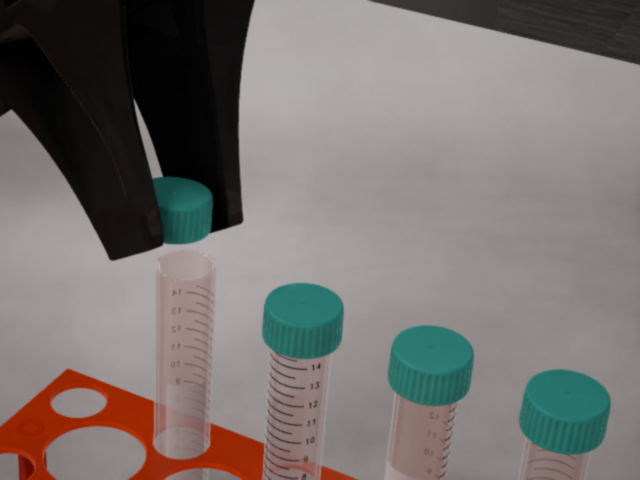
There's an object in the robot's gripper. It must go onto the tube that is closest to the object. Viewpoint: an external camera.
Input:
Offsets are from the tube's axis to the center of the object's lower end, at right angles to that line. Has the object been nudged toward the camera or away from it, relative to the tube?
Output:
Away from it
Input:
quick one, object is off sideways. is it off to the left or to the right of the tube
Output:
to the left
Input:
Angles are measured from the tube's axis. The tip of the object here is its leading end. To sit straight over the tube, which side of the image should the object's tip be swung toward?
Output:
Right
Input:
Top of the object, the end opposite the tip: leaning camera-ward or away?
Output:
Away
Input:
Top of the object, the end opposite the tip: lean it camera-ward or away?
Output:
Camera-ward
